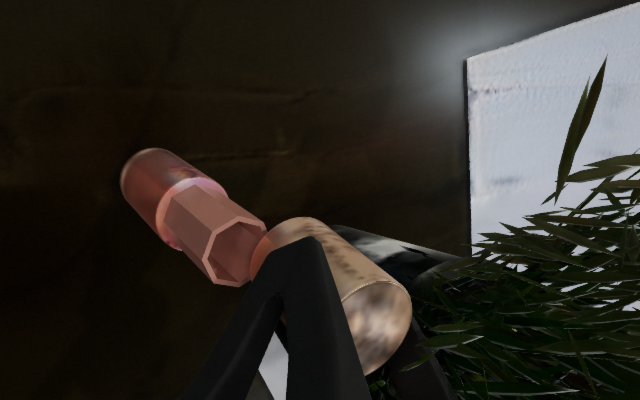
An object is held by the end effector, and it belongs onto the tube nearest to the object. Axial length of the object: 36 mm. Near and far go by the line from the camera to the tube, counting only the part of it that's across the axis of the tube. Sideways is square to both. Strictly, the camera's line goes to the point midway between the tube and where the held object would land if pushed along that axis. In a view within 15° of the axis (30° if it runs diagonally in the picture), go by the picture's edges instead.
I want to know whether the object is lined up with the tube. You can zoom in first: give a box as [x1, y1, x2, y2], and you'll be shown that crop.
[140, 100, 440, 400]
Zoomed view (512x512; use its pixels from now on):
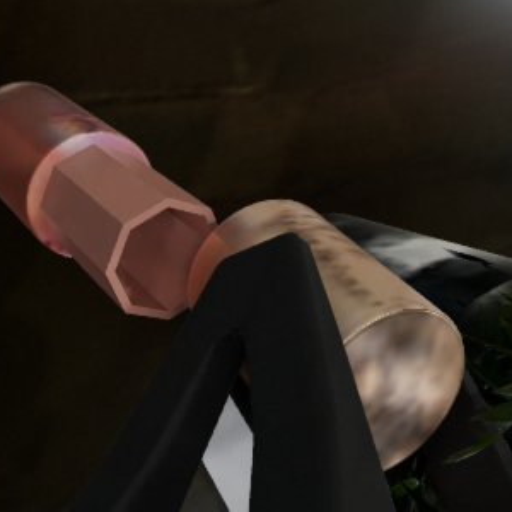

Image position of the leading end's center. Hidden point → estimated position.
(261, 272)

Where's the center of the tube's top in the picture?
(168, 259)

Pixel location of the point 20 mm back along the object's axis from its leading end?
(325, 335)

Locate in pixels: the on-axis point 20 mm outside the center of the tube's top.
(229, 311)

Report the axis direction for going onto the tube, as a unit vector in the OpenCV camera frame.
[-0.55, -0.29, 0.79]

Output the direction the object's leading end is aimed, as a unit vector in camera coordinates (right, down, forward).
[-0.50, -0.36, 0.79]

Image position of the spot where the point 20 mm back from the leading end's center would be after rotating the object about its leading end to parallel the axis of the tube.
(332, 324)

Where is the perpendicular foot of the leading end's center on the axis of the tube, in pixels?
(187, 275)

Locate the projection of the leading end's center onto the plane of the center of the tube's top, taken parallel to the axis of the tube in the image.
(240, 257)

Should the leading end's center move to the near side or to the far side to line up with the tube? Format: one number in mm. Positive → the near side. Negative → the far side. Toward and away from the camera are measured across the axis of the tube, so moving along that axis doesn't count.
+10.9

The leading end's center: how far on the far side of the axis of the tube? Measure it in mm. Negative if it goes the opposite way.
+10.9

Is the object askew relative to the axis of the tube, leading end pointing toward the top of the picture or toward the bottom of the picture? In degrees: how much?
5° up
